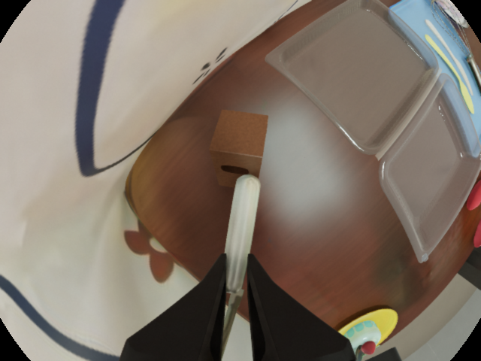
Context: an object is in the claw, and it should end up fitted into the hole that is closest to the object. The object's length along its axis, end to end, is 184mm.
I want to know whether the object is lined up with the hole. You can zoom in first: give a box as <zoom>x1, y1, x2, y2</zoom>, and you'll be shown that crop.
<zoom>190, 160, 300, 270</zoom>
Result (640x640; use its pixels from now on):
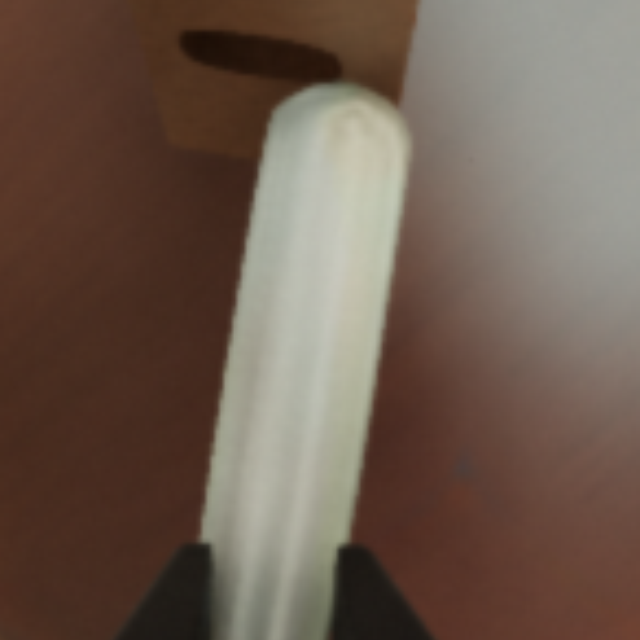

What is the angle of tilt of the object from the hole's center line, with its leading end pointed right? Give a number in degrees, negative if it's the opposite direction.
0

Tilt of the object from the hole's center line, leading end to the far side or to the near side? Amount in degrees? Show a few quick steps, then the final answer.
If it were straight, the object would be seen about 65° from end-on
It's seen about 54° from end-on
Its tail end leans 65 - 54 = 11° to the near side, so its leading end points to the far side
Answer: Far side, 11 degrees
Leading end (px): [347, 90]
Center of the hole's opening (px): [259, 57]
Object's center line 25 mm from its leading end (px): [317, 267]
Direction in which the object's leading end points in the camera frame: [0.16, -0.81, 0.57]
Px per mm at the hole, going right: 8.1
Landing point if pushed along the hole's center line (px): [349, 81]
